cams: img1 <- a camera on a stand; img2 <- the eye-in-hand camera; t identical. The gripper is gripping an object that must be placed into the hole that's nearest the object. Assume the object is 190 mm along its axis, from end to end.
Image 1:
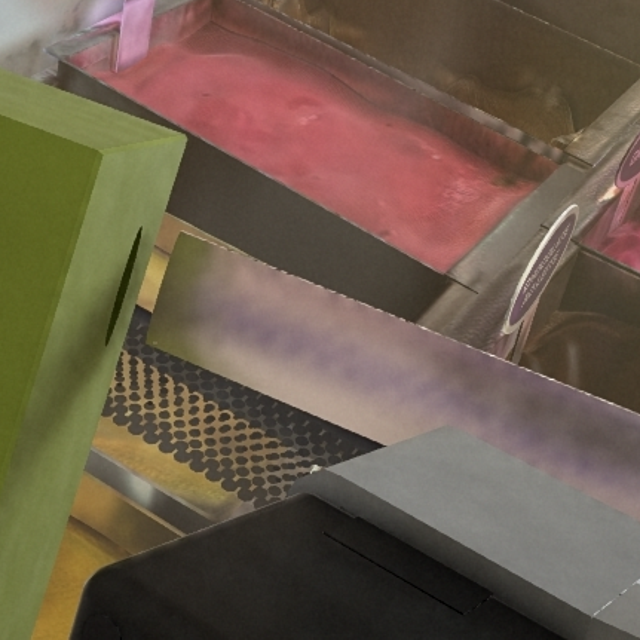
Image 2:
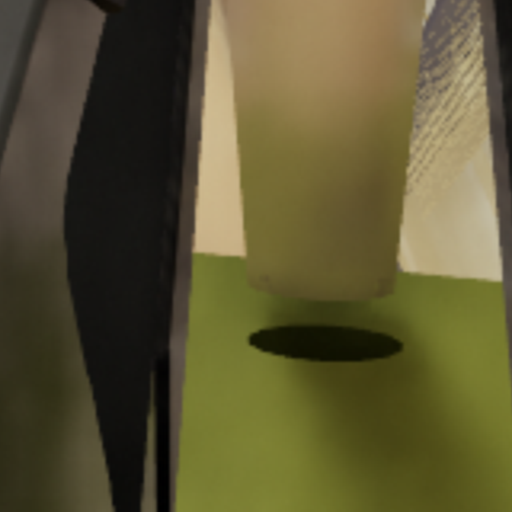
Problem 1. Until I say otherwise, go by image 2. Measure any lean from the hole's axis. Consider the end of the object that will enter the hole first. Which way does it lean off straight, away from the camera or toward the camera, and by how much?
Away from the camera, 5°

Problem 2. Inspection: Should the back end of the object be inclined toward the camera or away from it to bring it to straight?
The back end should be inclined 5° away from the camera.

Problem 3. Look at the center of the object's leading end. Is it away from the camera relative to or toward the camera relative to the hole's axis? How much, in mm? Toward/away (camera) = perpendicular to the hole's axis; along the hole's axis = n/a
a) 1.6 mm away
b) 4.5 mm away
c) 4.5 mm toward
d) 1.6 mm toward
b

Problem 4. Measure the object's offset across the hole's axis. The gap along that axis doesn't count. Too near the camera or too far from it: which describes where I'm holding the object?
Too far from it.

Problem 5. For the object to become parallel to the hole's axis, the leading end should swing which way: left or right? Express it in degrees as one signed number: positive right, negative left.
0

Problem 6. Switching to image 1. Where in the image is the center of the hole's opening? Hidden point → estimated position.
[123, 287]

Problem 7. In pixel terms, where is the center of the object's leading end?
[163, 287]

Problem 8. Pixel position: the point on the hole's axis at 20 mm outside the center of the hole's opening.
[264, 340]

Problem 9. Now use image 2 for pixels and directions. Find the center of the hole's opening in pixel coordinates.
[324, 343]

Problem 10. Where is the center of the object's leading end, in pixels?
[320, 285]

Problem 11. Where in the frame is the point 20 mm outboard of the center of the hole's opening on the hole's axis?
[325, 271]

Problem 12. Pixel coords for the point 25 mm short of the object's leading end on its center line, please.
[321, 212]

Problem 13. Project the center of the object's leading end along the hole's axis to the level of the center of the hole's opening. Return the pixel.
[320, 299]

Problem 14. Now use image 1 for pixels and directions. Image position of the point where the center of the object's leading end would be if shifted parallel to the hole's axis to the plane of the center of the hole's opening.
[136, 276]
